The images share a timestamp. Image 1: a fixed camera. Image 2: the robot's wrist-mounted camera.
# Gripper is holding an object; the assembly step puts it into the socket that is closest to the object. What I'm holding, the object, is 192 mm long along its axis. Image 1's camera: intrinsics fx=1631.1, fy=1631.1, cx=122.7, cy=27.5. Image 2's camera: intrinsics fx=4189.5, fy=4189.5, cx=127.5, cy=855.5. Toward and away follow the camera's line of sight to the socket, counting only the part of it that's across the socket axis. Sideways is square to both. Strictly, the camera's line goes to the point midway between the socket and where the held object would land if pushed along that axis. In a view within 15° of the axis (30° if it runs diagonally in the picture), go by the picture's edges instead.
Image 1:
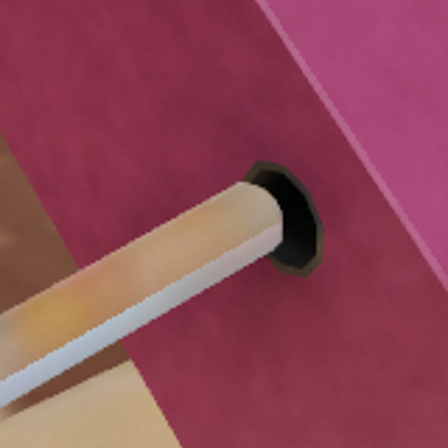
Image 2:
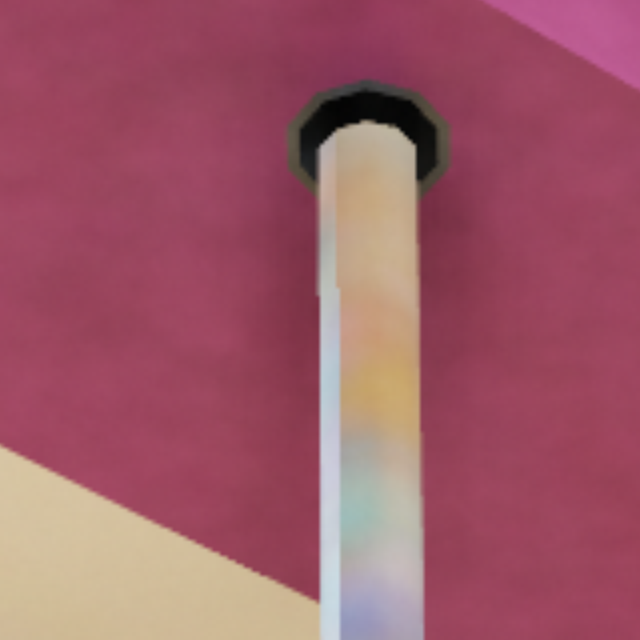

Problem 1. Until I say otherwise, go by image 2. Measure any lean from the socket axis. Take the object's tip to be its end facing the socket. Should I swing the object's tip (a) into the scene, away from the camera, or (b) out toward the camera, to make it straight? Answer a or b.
a
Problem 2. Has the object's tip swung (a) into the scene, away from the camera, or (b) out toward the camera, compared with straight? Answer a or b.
b
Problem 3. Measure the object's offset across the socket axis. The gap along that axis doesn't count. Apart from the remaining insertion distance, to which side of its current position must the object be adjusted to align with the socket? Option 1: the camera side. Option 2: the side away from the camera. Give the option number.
2
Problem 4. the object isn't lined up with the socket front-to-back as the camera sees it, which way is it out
forward, toward the camera
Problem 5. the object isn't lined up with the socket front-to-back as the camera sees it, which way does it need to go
back, away from the camera
